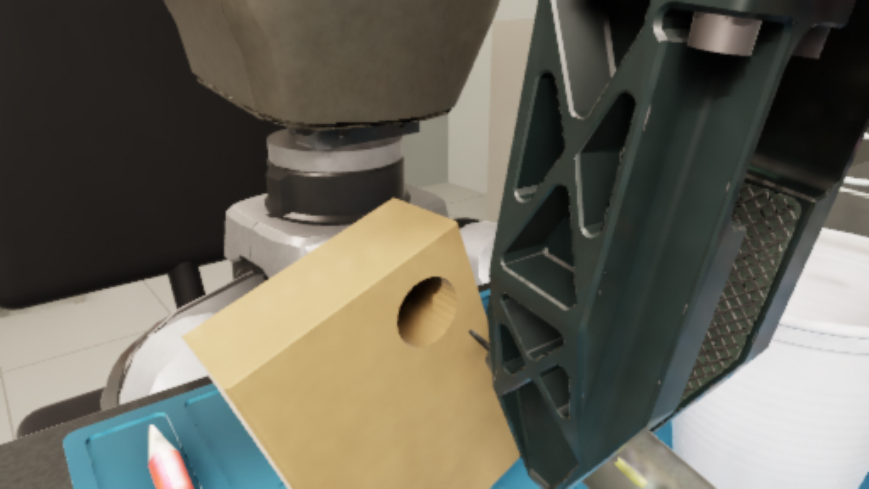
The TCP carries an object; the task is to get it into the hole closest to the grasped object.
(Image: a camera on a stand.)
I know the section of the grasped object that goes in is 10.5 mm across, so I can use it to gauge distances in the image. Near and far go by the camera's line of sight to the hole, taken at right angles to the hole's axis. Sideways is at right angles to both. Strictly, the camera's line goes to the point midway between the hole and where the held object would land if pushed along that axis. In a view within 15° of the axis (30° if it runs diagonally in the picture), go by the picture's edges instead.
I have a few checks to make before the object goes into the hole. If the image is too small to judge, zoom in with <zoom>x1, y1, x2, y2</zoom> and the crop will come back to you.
<zoom>370, 210, 540, 380</zoom>
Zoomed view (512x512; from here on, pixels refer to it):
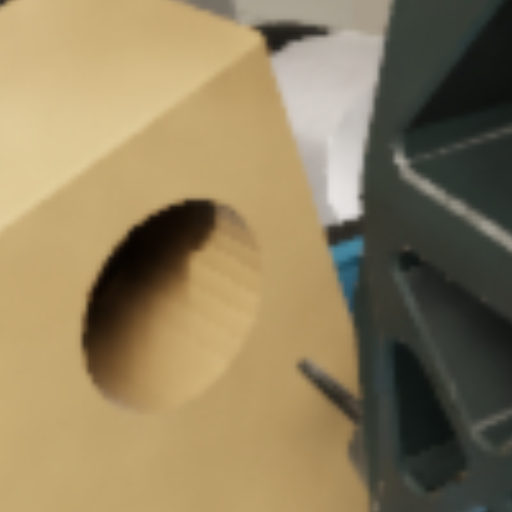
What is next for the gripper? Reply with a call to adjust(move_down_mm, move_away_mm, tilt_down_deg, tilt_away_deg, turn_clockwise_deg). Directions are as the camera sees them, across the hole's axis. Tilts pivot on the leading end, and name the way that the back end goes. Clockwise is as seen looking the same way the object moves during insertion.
adjust(1.0, -2.0, -9, -9, 0)
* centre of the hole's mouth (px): (175, 307)
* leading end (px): (301, 363)
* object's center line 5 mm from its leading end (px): (353, 408)
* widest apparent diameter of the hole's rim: 228 px
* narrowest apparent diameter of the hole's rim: 159 px
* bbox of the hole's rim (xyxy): [82, 199, 261, 413]
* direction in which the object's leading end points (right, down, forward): [-0.62, -0.48, 0.62]
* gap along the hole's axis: 0.010 m
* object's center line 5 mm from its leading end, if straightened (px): (354, 393)
